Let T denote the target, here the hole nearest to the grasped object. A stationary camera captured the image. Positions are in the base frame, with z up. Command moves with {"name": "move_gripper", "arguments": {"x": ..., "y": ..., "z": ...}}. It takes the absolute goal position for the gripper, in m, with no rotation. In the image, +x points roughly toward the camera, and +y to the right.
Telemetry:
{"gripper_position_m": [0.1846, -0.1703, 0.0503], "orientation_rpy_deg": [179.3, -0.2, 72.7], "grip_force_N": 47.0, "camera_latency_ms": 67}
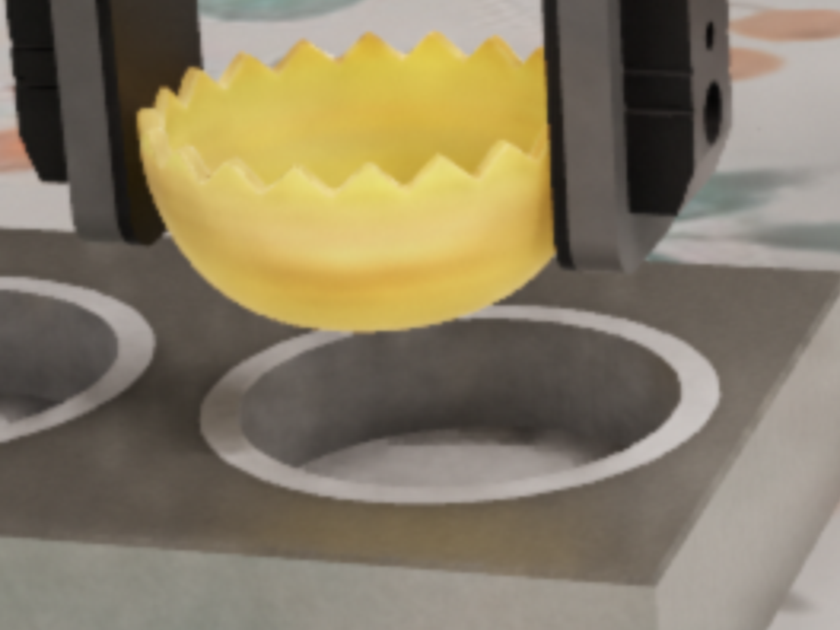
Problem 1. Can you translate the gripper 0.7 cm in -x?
{"name": "move_gripper", "arguments": {"x": 0.1776, "y": -0.1703, "z": 0.0503}}
